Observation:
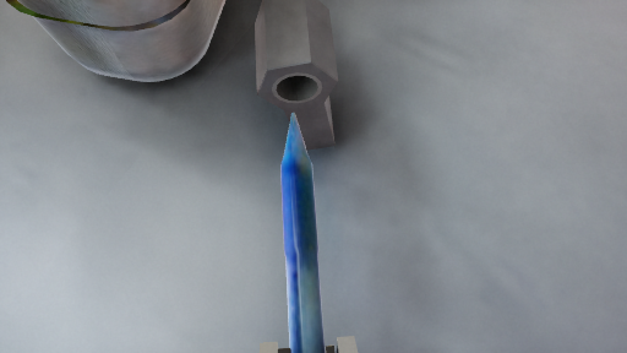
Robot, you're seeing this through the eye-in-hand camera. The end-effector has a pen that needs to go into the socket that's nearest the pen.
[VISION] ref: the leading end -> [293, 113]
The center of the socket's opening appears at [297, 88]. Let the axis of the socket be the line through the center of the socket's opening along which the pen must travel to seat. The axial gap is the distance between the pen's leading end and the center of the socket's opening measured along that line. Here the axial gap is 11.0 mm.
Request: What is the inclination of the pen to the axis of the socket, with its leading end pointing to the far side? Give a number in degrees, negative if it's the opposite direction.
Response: 0
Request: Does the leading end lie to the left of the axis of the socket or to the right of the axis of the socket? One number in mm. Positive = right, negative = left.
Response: -1.8
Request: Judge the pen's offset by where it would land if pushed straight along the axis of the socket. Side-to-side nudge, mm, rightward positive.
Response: 1.8 mm
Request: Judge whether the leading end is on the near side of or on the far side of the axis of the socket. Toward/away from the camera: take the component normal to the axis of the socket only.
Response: Near side
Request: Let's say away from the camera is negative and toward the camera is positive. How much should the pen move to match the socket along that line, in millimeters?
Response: -2.5 mm
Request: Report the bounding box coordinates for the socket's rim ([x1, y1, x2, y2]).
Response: [276, 75, 318, 101]
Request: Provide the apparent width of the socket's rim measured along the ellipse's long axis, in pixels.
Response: 42 px
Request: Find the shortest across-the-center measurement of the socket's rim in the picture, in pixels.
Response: 25 px
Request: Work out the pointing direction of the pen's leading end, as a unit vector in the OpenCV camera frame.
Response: [-0.08, -0.91, 0.41]
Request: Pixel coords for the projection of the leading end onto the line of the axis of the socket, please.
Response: [299, 117]
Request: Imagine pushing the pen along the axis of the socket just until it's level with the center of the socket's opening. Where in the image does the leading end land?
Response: [291, 84]
